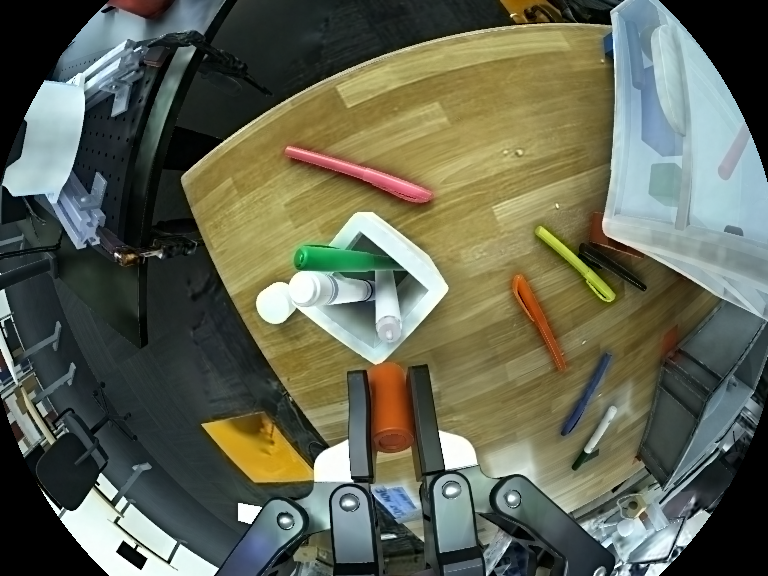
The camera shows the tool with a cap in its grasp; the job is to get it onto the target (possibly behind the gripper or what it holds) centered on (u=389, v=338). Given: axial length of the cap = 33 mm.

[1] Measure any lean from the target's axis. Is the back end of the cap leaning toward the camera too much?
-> No
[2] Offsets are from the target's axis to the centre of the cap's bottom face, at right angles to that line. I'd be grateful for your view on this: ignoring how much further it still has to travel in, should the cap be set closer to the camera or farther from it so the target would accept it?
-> closer
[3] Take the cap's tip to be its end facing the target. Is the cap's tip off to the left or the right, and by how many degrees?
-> The left, 6°
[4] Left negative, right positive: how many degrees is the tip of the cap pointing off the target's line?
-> -6°
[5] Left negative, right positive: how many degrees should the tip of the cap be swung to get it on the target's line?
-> 6°
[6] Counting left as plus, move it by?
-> -0.9 mm
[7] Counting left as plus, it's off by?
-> 0.9 mm
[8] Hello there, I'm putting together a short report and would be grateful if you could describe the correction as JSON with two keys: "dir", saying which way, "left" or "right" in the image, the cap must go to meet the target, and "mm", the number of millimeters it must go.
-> {"dir": "right", "mm": 0.9}
